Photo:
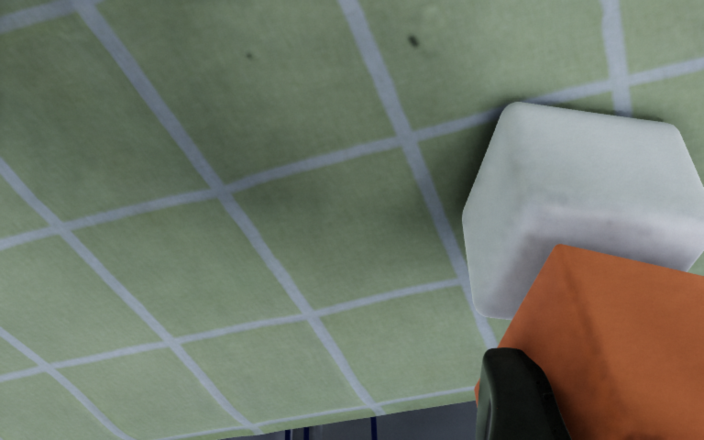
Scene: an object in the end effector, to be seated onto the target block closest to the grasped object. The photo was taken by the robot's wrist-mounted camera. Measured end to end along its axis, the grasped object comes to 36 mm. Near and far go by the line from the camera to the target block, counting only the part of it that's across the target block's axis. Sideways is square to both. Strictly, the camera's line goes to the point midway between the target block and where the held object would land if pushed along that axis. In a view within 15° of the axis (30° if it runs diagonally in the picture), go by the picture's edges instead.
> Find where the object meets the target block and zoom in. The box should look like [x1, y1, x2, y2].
[344, 80, 704, 440]
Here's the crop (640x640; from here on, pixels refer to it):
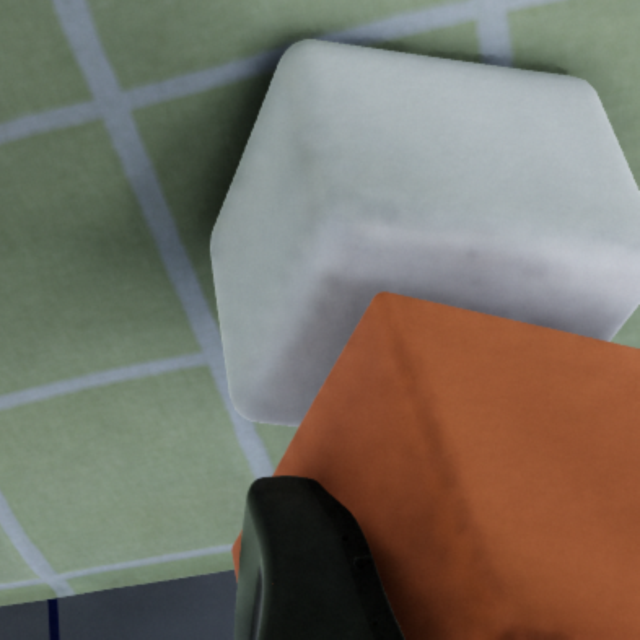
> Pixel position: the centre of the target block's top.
(438, 355)
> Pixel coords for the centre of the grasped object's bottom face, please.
(465, 460)
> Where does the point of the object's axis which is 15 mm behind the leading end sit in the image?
(513, 587)
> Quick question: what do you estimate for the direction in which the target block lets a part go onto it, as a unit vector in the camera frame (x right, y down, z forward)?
[0.01, -0.74, 0.68]
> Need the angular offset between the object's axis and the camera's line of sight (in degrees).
49 degrees
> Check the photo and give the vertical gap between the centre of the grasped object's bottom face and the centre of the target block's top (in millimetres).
9.1 mm
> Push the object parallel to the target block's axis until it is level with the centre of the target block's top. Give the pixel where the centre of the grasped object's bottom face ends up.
(445, 383)
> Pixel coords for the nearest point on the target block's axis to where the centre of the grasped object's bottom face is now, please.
(458, 433)
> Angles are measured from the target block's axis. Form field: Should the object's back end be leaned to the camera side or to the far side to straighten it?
The back end should be leaned 9° to the far side.
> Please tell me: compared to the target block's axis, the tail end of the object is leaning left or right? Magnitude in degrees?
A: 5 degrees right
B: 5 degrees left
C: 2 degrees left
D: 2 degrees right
A
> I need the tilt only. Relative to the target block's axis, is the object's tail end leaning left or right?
right
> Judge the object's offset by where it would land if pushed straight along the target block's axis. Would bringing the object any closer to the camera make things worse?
No
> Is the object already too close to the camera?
No
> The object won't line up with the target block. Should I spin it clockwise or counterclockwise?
Spin it 6° counterclockwise.
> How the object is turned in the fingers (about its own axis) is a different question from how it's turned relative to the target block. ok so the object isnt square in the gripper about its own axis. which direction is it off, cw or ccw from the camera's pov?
cw
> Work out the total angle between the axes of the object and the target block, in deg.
10 degrees
